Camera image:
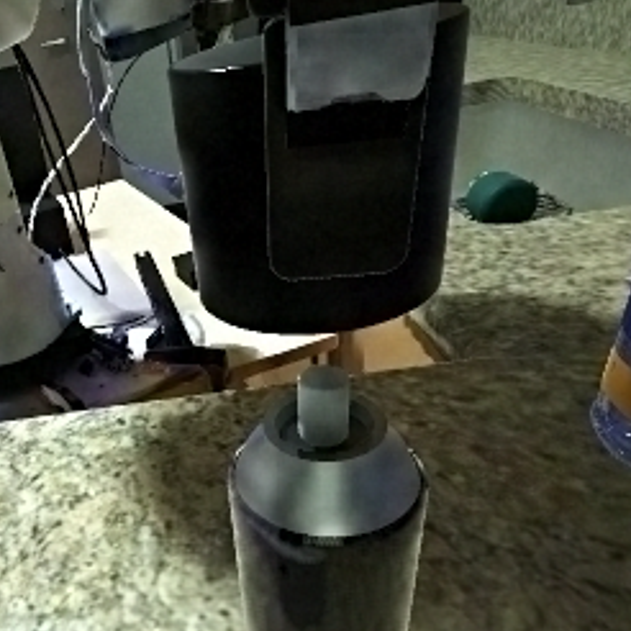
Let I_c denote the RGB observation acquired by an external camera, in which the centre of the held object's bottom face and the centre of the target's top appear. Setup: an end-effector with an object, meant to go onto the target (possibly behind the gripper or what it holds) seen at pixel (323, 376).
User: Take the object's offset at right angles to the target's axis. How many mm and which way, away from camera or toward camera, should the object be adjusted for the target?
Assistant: 4.8 mm toward the camera.

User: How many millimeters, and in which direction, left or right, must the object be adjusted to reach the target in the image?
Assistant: 2.2 mm, right

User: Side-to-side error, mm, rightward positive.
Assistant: -2.2 mm

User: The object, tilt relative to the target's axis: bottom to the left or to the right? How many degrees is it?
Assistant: 0.8° right

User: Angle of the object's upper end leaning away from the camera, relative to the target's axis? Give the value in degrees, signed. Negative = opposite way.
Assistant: 0.2
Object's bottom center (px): x=313, y=278
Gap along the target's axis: 23.0 mm
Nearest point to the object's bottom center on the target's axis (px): x=324, y=287
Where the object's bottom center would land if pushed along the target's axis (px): x=313, y=365
